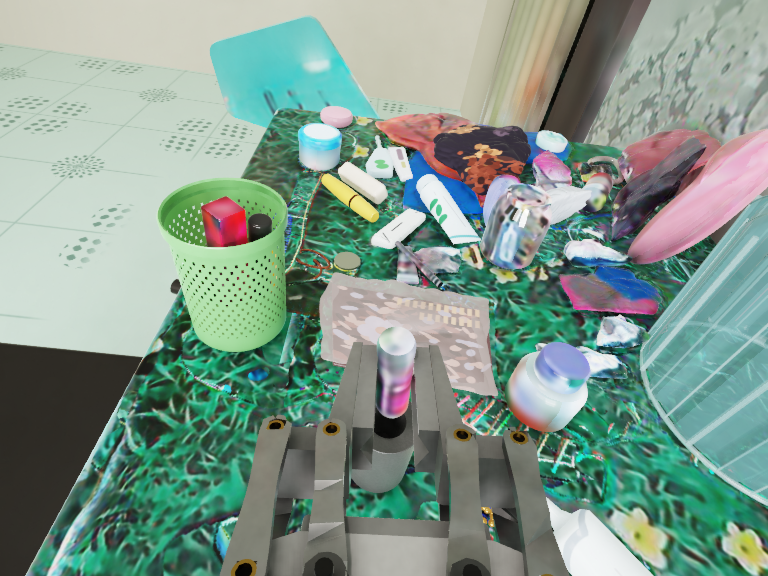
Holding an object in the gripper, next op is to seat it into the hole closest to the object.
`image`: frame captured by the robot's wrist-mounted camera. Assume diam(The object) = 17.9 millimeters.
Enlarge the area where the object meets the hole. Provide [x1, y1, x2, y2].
[340, 320, 480, 460]
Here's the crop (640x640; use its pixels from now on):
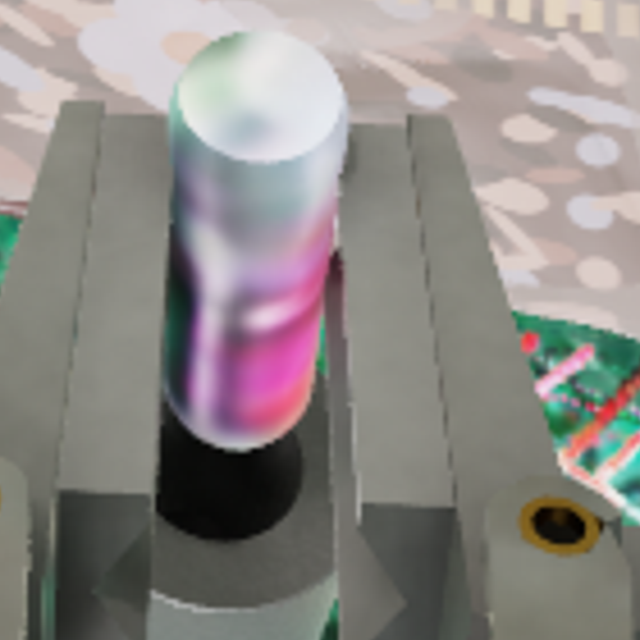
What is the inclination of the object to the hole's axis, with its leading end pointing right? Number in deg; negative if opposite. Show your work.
Leading end at [236, 387]
50 mm back along its center line: [255, 147]
If it were straight, that would be at [305, 133]
The difference has a component of 43.7 px left
At about 9.81 px/mm, that's 43.7 / 9.81 = 4.5 mm
Its rear end leans asin(4.5 / 50) = 5° that way, so its leading end points right
Final answer: 5
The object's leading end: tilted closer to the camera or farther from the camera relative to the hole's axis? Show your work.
If it were straight, the object would be seen about 32° from end-on
It's seen about 28° from end-on
Its rear end leans 32 - 28 = 4° closer to the camera, so its leading end points farther from the camera
Final answer: farther
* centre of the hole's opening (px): [219, 460]
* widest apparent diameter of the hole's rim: 172 px
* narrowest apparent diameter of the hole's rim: 154 px
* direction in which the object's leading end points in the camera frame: [-0.03, 0.69, 0.72]
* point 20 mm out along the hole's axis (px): [241, 377]
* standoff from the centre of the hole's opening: 18.3 mm
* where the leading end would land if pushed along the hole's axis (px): [216, 463]
